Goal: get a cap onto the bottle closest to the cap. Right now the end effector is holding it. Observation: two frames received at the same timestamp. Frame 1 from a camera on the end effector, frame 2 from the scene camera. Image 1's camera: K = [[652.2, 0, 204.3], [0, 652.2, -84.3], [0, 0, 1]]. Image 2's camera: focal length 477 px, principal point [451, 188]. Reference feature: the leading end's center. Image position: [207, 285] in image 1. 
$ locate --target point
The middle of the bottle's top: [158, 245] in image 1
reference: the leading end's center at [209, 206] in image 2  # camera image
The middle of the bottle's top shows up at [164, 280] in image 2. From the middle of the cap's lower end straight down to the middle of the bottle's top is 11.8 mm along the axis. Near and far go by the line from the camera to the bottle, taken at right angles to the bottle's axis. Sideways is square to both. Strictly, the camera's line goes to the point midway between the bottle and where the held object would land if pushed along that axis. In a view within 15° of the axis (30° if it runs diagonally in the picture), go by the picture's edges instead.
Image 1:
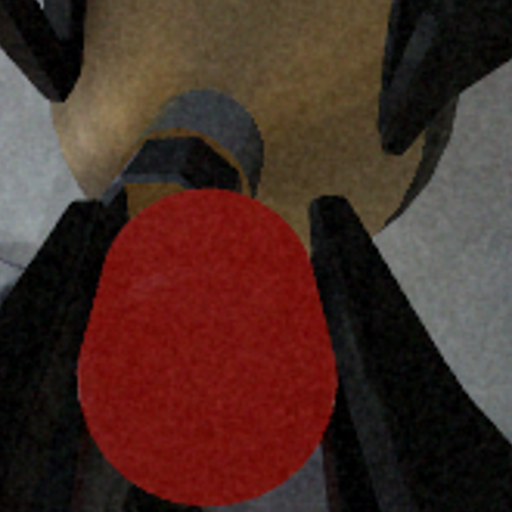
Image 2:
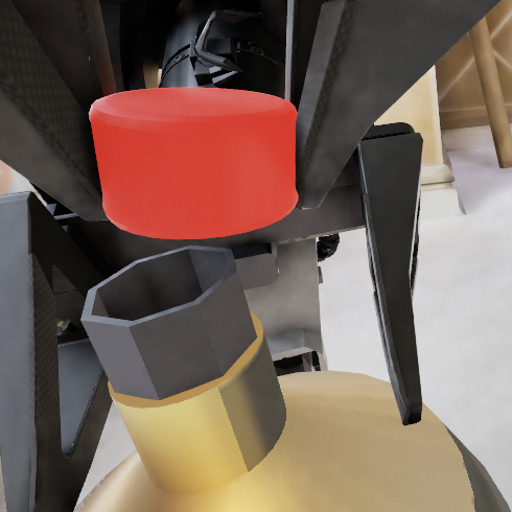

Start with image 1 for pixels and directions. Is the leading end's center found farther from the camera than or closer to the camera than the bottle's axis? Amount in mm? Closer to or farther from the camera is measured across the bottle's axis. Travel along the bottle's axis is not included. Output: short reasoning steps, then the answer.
Image 1: leading end at [207, 285], bottle at [158, 245]
Image 2: leading end at [209, 206], bottle at [164, 280]
Let g be the gap along the axis, d the offset away from image 1's camera, and s the offset to the right in image 1
s ≈ 9.5 mm
In image 1 it looks 1.6 mm out along the axis: 0.55 g + 0.83 d - 0.06 s = 1.6
In image 2 it looks 10.2 mm out along the axis: 0.9 g - 0.37 d - 0.25 s = 10.2
Solving: g = 11.8 mm, d = -5.2 mm
Answer: 5.2 mm closer

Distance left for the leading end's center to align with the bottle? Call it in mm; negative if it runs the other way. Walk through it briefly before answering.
Leading end at [207, 285], bottle at [158, 245]
Gap along the axis ≈ 11.8 mm
Pushed straight on, it lands at [220, 242]
Its miss has a component of 56.6 px right
Scale that way ≈ 5.98 px/mm
Offset = 56.6 / 5.98 = 9.5 mm
Answer: 9.5

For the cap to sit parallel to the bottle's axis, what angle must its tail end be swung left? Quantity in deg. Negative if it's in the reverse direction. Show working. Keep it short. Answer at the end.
Leading end at [207, 285]
20 mm back along its center line: [206, 390]
If it were straight, that would be at [176, 388]
The difference has a component of 29.2 px right
At about 8.59 px/mm, that's 29.2 / 8.59 = 3.4 mm
Its tail end leans asin(3.4 / 20) = 10° that way, so its leading end points left
Answer: 10
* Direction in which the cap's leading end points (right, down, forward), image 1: [0.01, -0.06, 1.00]
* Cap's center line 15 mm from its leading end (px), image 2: [203, 128]
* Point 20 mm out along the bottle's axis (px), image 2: [127, 181]
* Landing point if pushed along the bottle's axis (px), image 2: [225, 260]

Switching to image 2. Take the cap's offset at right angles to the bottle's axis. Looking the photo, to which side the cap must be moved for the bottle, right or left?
Left

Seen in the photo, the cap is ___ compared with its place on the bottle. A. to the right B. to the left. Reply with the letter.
A
